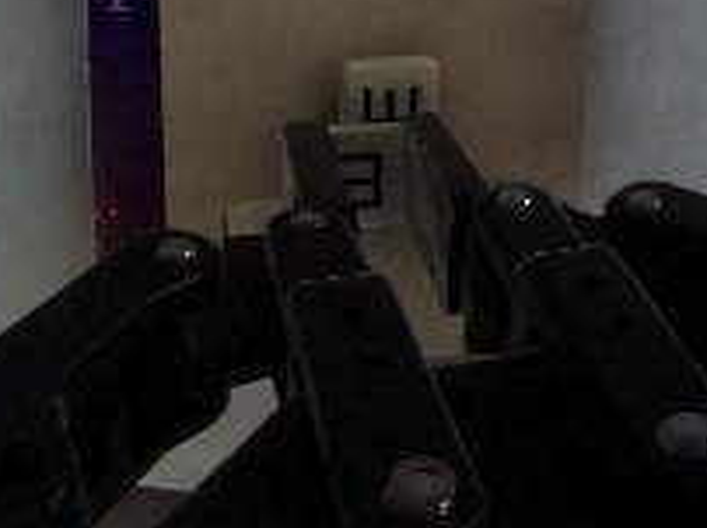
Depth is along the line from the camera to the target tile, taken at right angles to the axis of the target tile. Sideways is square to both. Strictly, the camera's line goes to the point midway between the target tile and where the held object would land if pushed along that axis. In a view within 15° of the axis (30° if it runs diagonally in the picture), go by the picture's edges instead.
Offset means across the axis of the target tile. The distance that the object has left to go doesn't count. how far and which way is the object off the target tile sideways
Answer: 11.0 mm left

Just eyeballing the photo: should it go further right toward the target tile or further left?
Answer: It should go further right.

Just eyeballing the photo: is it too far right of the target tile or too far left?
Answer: It's too far left.

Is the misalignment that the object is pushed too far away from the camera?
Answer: Yes

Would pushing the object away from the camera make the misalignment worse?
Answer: Yes

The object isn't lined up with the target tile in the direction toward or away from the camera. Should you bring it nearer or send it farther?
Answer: Nearer
